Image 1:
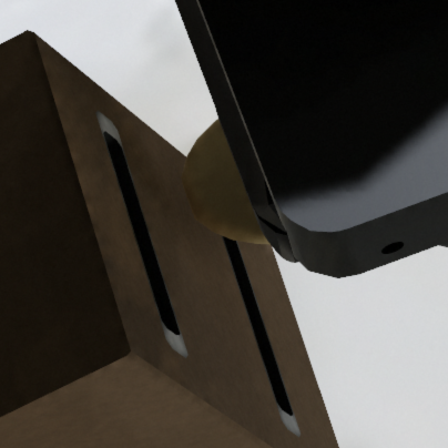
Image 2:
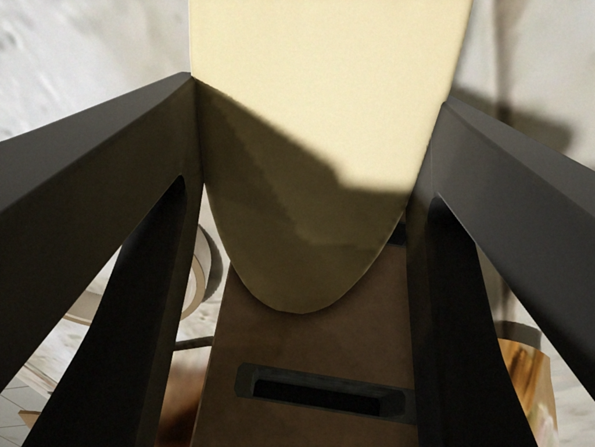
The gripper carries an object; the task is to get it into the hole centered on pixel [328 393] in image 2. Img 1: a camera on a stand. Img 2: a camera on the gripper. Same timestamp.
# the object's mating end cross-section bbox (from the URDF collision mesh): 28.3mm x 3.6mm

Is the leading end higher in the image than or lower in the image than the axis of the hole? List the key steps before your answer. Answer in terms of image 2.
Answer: Leading end at (290, 306), hole at (328, 393)
Gap along the axis ≈ 2.7 mm
Pushed straight in, it lands at (289, 309)
Its miss has a component of 83.0 px toward the top of the picture
Scale that way ≈ 5.13 px/mm
Offset = 83.0 / 5.13 = 16.2 mm
Answer: higher
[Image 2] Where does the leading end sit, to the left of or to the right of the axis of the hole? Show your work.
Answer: Leading end at (290, 306), hole at (328, 393)
Gap along the axis ≈ 2.7 mm
Pushed straight in, it lands at (289, 309)
Its miss has a component of 38.2 px left
Scale that way ≈ 4.99 px/mm
Offset = 38.2 / 4.99 = 7.7 mm
Answer: left
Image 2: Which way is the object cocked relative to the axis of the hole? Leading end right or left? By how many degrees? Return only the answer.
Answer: 1 degree left
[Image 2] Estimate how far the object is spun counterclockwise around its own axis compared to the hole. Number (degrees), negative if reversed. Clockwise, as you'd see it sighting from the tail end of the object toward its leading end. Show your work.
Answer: Across its leading end, its midline runs from (264, 303) to (315, 310)
Matched to the hole, that would run from (264, 302) to (315, 310)
So it's rolled about 0°
Answer: 0
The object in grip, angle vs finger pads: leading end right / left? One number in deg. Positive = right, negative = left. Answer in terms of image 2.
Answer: -1
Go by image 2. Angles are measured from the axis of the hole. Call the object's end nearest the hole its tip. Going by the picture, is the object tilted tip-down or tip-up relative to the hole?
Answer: tip-down
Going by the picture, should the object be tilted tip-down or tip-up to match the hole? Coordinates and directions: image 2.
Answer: tip-up
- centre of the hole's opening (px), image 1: (141, 232)
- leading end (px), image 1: (187, 197)
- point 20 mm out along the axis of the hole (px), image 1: (276, 165)
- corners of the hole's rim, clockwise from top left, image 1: (101, 128), (120, 142), (181, 338), (163, 325)
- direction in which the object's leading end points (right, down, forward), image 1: [-0.95, 0.31, -0.08]
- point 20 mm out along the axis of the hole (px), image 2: (345, 383)
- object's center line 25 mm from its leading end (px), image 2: (301, 217)
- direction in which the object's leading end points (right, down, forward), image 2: [-0.08, 0.71, 0.70]
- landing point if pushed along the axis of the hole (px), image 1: (170, 206)
